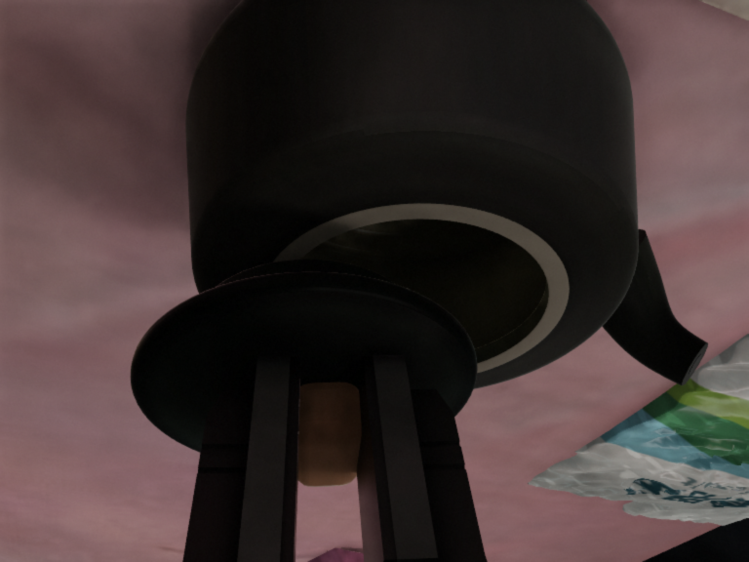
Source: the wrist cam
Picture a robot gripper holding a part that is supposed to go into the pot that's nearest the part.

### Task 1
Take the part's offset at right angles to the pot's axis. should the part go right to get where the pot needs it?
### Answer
yes
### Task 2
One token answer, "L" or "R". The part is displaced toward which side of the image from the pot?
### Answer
L
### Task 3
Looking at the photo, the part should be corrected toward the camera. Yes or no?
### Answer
Yes
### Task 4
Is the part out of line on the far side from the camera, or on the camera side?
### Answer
On the far side from the camera, 1.3 mm.
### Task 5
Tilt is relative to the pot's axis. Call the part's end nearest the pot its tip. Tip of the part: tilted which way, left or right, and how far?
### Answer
4° to the left
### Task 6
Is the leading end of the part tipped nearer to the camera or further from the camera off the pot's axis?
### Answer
Further
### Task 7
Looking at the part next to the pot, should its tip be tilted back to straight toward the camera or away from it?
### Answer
Its tip should be tilted back toward the camera.
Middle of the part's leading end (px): x=307, y=332
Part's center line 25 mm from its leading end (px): x=309, y=454
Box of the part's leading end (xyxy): [192, 257, 417, 391]
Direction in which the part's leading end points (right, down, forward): [-0.07, -0.77, 0.64]
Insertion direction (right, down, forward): [0.00, -0.80, 0.60]
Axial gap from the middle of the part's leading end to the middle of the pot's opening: 4.8 mm
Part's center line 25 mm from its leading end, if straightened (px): x=298, y=458
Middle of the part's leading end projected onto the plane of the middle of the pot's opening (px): x=308, y=311
